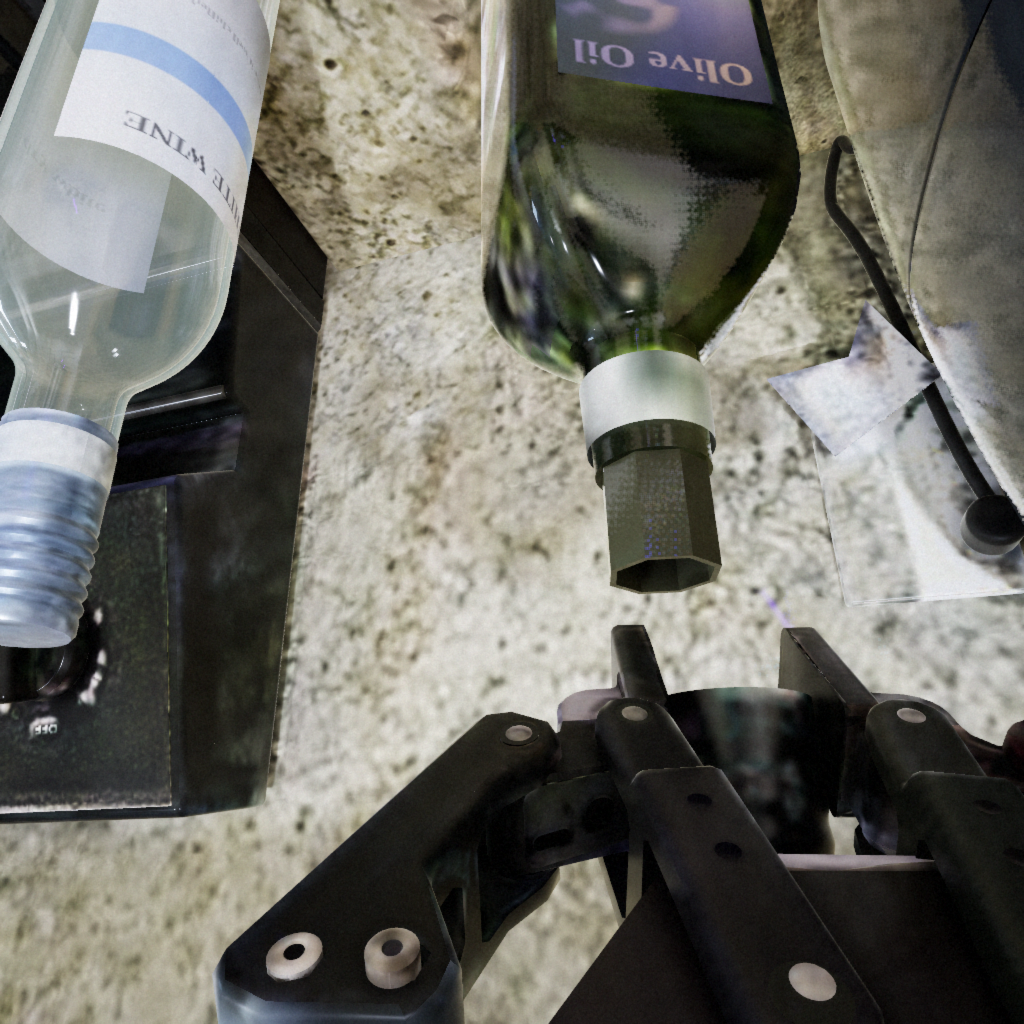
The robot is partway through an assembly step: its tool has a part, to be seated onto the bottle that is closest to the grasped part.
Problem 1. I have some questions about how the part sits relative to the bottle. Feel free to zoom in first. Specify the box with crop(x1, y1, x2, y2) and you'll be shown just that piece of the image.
crop(420, 370, 900, 850)
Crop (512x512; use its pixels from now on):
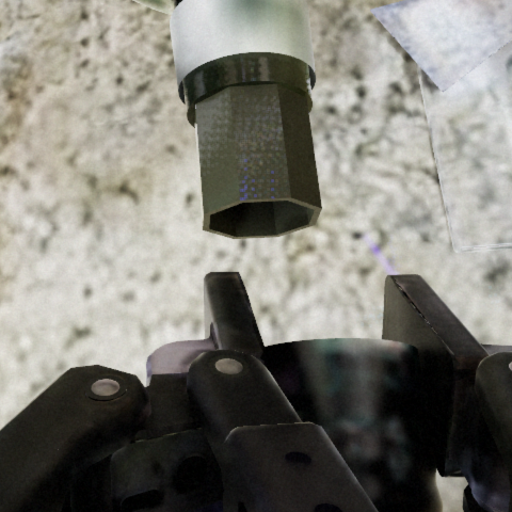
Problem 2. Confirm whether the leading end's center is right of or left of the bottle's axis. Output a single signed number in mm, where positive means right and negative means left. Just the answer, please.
10.0
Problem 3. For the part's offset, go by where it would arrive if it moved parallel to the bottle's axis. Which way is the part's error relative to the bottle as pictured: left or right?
Right
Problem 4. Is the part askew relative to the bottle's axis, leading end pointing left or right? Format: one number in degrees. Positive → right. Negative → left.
1
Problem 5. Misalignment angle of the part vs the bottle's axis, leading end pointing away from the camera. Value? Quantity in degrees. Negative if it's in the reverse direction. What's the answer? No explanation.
0
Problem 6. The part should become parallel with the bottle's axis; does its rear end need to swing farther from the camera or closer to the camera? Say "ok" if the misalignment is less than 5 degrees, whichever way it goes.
ok
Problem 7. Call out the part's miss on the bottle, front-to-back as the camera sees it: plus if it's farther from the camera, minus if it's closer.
-6.4 mm
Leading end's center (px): (329, 355)
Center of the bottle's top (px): (260, 219)
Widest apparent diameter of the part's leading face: 174 px
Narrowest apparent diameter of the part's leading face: 32 px
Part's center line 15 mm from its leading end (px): (339, 442)
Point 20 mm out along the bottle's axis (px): (270, 314)
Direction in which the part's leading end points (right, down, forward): [0.01, -0.91, 0.42]
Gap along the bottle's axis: 29.8 mm
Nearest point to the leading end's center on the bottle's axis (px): (275, 365)
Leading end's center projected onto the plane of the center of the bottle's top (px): (309, 204)
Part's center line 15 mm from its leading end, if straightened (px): (341, 442)
